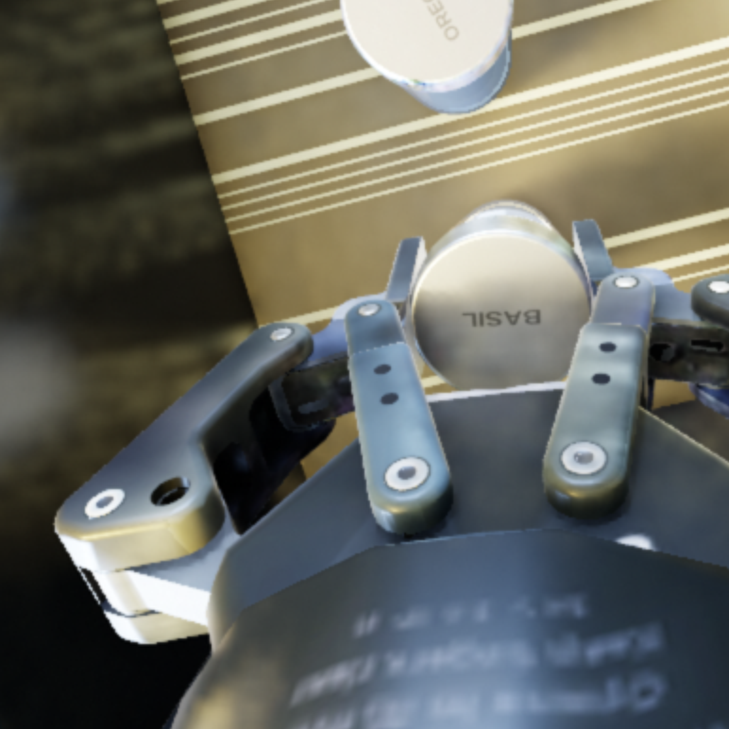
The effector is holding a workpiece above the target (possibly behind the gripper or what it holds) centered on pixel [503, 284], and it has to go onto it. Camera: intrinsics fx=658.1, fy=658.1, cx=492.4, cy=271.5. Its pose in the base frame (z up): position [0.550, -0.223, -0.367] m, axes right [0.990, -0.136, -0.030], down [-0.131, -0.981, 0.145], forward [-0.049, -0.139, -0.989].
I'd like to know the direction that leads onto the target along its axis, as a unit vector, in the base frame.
[0.00, 0.00, -1.00]
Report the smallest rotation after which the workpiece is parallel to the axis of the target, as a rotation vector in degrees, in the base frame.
[-12, 1, 0]
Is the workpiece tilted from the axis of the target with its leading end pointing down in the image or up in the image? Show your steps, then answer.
Leading end at (502,298)
10 mm back along its center line: (501,314)
If it were straight, that would be at (501,305)
The difference has a component of 8.4 px down in the image
At about 4.07 px/mm, that's 8.4 / 4.07 = 2.1 mm
Its tail end leans asin(2.1 / 10) = 12° that way, so its leading end points up in the image
=> Up
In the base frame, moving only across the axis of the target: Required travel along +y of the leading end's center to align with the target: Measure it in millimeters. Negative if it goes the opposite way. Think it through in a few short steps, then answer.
Move right ≈ -0.1 mm, along [0.99, -0.14, 0.00]
Move down in the image ≈ 0.0 mm, along [-0.14, -0.99, 0.00]
y: -0.1 × -0.14 + 0.0 × -0.99 = 0.0 mm
=> 0.0
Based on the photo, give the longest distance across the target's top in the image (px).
146 px
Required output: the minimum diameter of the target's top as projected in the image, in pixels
141 px
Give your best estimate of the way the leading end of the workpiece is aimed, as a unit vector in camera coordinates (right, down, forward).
[0.03, -0.35, 0.94]
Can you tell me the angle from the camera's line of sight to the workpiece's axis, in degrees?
23°
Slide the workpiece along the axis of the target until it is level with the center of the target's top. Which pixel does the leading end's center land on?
(503,284)
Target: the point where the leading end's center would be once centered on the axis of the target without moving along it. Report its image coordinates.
(501,298)
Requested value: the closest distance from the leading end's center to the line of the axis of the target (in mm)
0.1 mm
